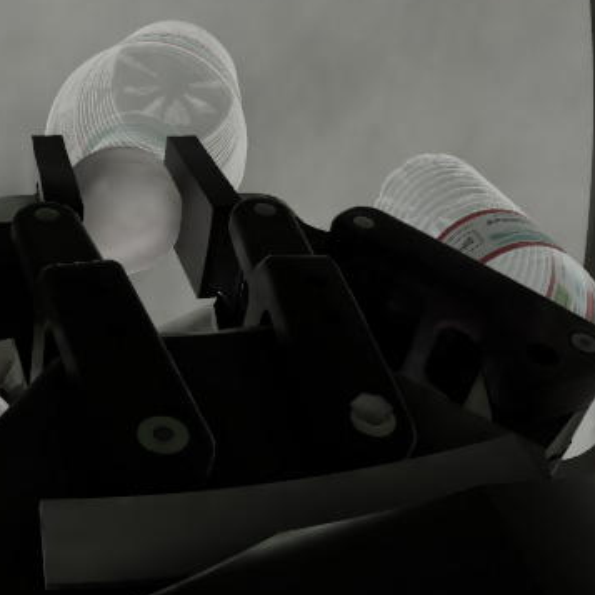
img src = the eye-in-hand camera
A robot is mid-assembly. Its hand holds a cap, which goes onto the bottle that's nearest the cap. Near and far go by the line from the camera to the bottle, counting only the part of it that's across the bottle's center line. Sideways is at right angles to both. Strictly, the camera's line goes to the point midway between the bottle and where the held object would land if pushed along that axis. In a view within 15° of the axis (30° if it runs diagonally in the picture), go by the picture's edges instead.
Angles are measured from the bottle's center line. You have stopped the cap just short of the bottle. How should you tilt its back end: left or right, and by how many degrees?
Left, 21°
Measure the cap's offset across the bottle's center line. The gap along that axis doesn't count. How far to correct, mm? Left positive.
-1 mm
